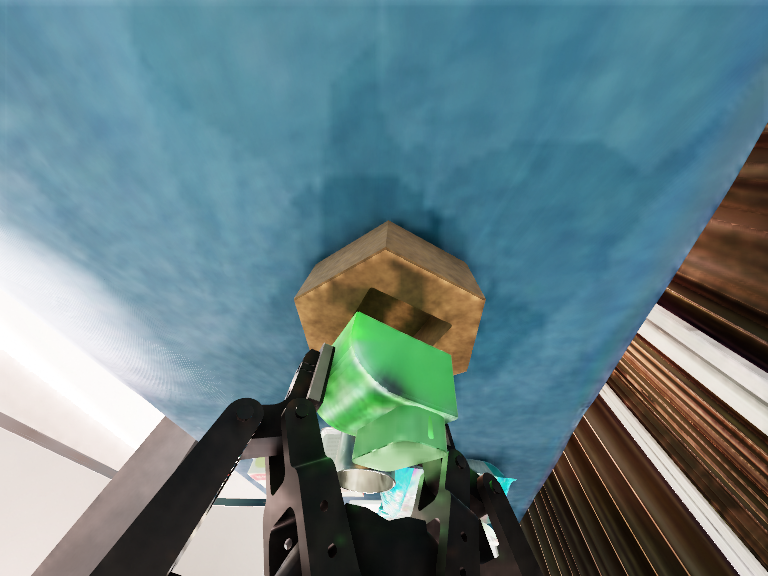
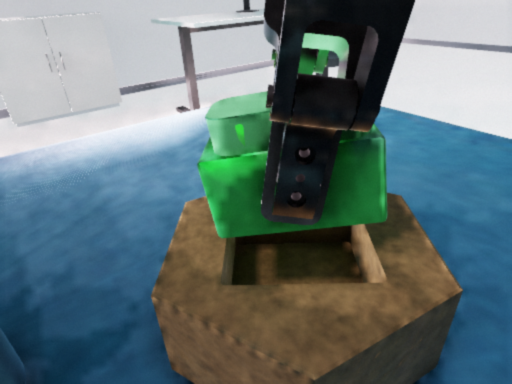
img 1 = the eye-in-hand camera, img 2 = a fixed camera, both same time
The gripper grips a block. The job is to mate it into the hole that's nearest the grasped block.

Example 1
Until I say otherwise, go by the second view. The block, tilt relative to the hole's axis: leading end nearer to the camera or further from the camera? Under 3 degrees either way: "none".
none
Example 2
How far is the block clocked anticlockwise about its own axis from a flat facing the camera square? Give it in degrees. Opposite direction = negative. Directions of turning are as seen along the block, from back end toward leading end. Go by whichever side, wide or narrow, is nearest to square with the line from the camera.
-3
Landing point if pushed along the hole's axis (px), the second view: (296, 228)
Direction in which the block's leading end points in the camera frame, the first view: [0.11, -0.64, 0.76]
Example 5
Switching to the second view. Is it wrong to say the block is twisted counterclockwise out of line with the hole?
Yes
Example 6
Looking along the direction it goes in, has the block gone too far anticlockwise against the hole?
No
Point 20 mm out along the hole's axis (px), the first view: (387, 361)
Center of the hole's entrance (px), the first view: (388, 339)
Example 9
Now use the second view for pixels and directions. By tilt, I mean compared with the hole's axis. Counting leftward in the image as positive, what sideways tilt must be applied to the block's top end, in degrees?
-8°
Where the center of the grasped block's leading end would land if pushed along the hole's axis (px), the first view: (380, 335)
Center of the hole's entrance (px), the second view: (296, 236)
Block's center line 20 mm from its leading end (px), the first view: (374, 390)
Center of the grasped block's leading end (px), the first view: (378, 359)
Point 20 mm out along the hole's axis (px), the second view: (297, 201)
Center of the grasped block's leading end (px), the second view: (297, 190)
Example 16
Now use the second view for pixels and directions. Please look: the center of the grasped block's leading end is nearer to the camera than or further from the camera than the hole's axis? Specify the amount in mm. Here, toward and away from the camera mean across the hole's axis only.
Further, 6.7 mm
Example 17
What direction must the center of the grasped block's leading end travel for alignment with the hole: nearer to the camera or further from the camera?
Nearer
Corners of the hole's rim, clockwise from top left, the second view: (231, 203), (354, 200), (388, 282), (218, 285)
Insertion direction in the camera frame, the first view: [0.05, -0.55, 0.83]
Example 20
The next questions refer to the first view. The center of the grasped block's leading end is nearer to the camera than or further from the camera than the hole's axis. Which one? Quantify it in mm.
Nearer, 3.3 mm
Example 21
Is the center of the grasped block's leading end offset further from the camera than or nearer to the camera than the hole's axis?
Nearer
